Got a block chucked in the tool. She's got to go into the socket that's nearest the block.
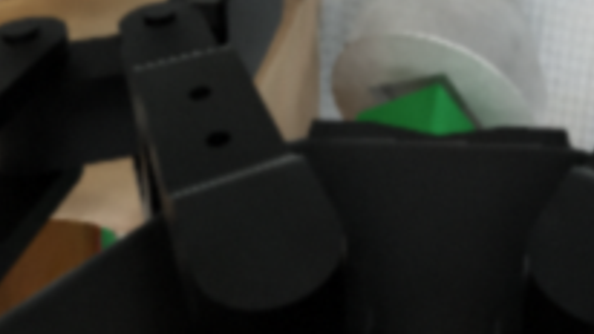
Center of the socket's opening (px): (429, 116)
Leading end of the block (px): (424, 132)
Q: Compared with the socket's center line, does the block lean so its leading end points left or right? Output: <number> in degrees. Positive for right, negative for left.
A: -9.7
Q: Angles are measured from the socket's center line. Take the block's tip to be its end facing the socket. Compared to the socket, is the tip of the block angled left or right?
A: Left.
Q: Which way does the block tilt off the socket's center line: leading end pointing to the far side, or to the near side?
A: Far side
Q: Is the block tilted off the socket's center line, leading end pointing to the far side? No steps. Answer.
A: Yes
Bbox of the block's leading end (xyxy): [356, 83, 493, 175]
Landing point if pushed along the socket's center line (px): (431, 113)
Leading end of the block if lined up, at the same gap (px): (422, 134)
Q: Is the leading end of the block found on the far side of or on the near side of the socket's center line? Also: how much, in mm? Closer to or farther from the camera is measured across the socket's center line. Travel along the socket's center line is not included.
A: Hard to tell from this view: somewhere between 12.0 mm to the near side and 1.0 mm to the far side. I'd look again from closer, or from another side.
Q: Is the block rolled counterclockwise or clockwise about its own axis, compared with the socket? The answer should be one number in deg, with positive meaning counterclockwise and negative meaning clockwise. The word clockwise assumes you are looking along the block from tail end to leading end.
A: 1.6
